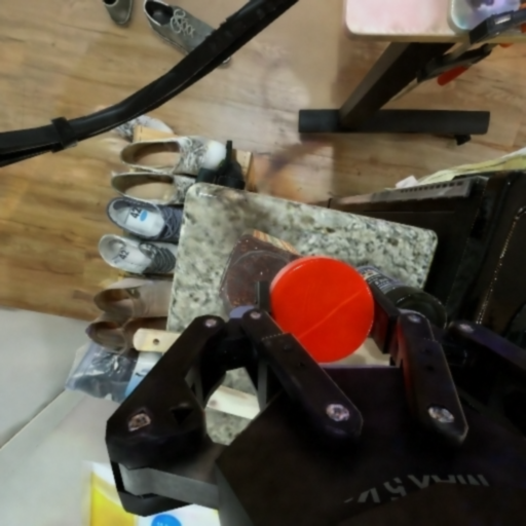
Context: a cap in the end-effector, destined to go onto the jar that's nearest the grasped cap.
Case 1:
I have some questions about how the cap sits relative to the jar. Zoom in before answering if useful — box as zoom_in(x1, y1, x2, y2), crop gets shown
zoom_in(180, 150, 490, 460)
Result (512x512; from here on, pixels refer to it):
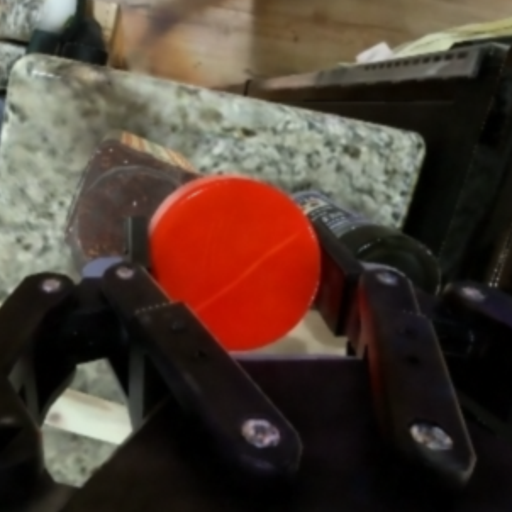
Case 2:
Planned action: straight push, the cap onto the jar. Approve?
No. Swing the cap's back end 6.1 degrees away from the camera, pivoting on its leading end. Shift the cap 28.3 mm left and 9.9 mm towards the camera. Then guide it straight on.
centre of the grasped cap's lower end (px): (221, 252)
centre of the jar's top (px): (137, 243)
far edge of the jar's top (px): (156, 305)
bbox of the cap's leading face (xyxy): [143, 174, 299, 329]
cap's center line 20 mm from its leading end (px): (232, 266)
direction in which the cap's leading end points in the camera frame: [0.00, -0.07, 1.00]
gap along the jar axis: 5.9 mm
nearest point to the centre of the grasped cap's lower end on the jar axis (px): (137, 248)
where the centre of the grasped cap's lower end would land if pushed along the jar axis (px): (218, 247)
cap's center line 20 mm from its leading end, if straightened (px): (232, 273)
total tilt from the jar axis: 6.3 degrees
